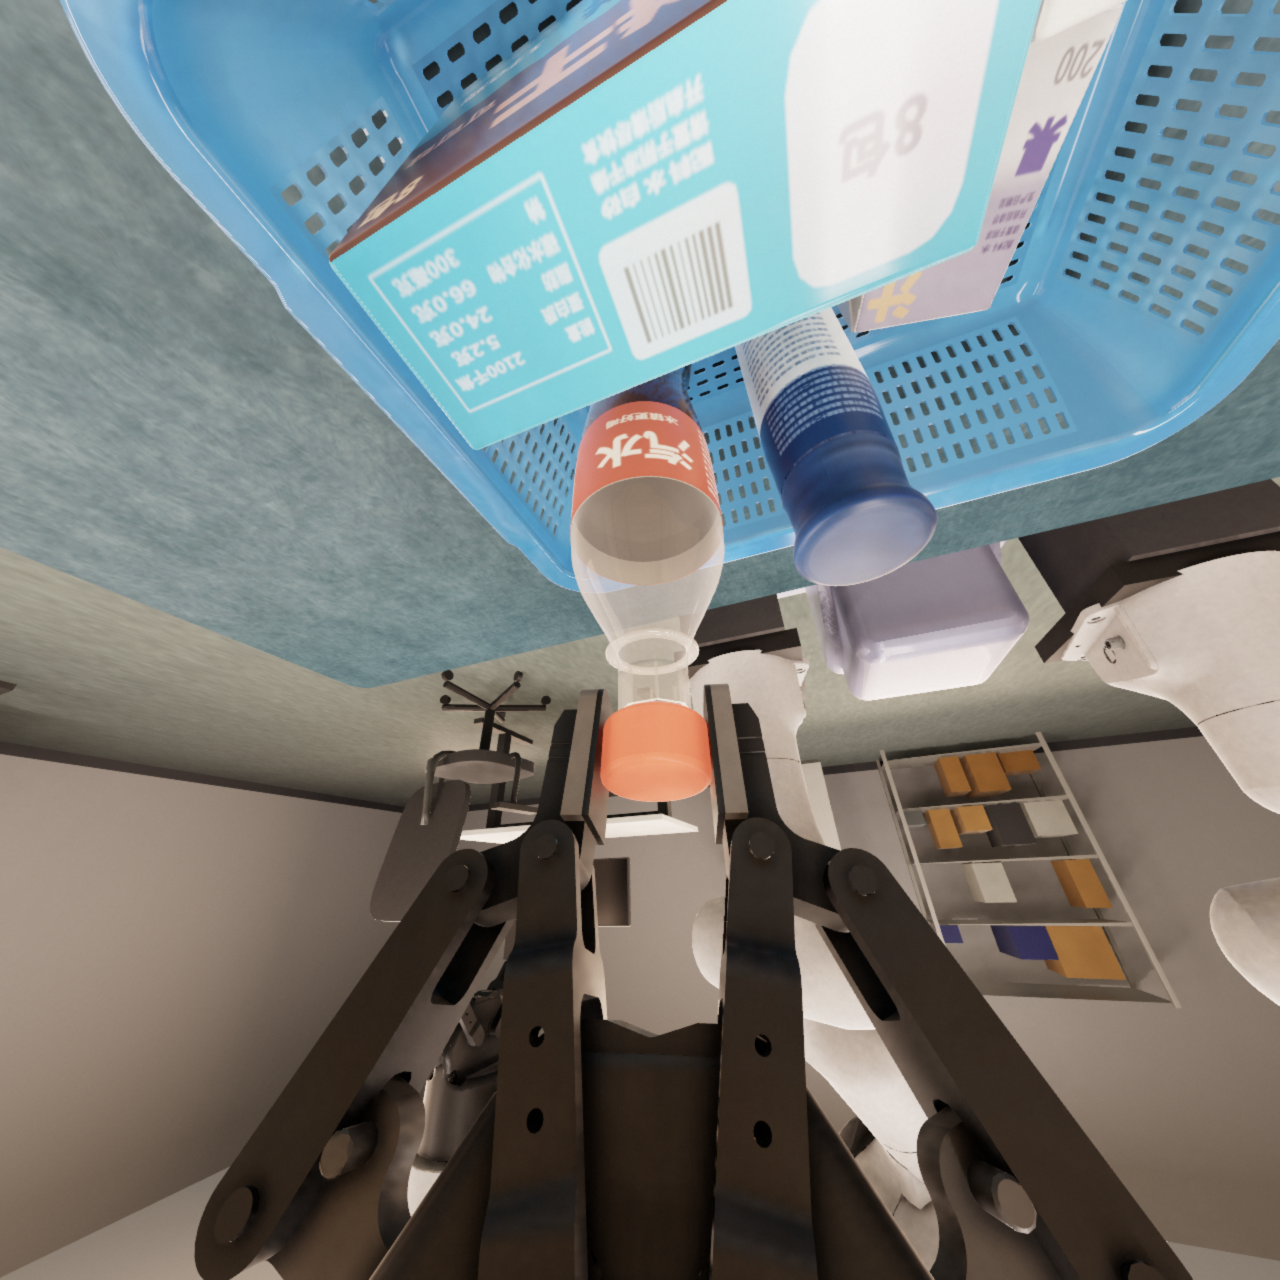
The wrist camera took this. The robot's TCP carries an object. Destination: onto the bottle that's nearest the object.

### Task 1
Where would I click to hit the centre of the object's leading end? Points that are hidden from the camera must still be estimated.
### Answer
(655, 726)
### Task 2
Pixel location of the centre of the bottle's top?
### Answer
(655, 712)
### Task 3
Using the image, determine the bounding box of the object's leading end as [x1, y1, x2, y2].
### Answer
[604, 699, 706, 749]
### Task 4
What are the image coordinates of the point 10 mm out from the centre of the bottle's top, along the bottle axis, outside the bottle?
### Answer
(656, 742)
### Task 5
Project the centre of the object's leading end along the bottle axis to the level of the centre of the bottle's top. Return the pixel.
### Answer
(653, 694)
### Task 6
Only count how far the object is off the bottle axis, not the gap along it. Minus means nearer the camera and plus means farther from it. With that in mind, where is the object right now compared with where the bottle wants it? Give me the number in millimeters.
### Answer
-15 mm
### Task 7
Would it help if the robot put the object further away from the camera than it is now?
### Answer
Yes
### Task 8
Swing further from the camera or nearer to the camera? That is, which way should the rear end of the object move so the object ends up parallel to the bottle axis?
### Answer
further
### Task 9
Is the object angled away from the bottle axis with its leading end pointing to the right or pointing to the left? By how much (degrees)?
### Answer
right, 1.3 degrees
